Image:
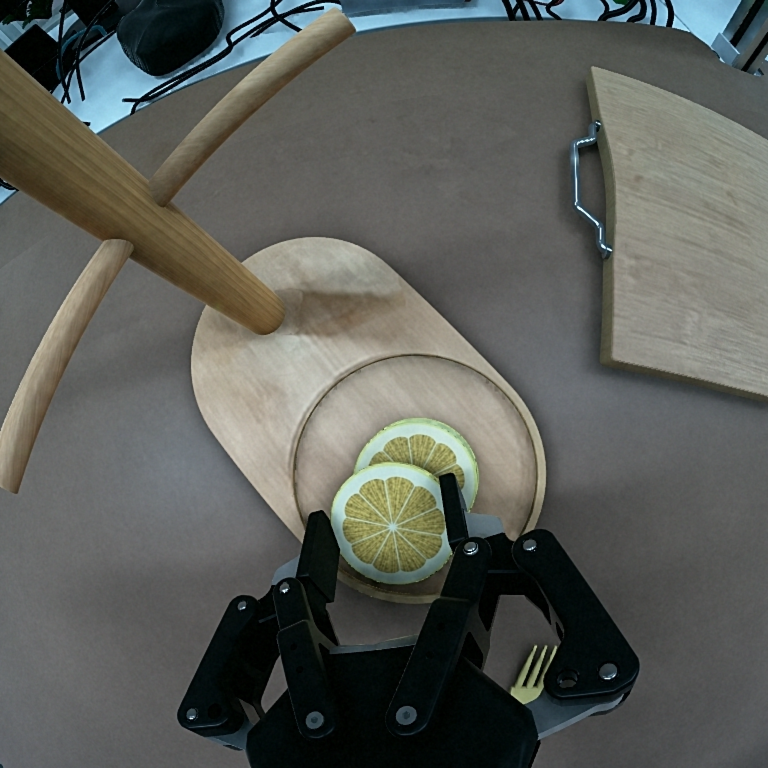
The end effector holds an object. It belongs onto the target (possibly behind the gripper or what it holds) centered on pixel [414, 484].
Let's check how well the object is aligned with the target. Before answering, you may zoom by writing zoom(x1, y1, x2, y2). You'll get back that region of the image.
zoom(220, 390, 520, 690)
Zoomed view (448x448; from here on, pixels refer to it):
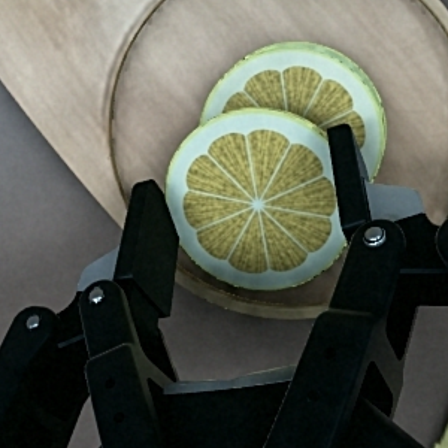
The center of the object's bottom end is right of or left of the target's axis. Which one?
Left
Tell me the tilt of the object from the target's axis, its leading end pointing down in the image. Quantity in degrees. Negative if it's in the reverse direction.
-6
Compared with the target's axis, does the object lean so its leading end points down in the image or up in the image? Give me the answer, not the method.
Up
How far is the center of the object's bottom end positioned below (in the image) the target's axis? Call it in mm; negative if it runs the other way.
17.7
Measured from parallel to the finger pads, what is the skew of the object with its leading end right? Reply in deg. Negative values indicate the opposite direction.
0
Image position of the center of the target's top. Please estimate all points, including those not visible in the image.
[290, 140]
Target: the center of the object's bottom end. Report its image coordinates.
[260, 200]
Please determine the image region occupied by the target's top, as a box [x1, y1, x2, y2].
[198, 46, 383, 230]
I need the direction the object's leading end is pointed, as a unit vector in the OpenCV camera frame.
[0.20, 0.02, 0.98]
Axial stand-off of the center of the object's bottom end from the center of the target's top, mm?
Hard to tell when looking along the axis: probably 3 to 22 mm. A look from the side would settle it.
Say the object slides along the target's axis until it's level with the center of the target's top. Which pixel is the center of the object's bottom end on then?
[262, 195]
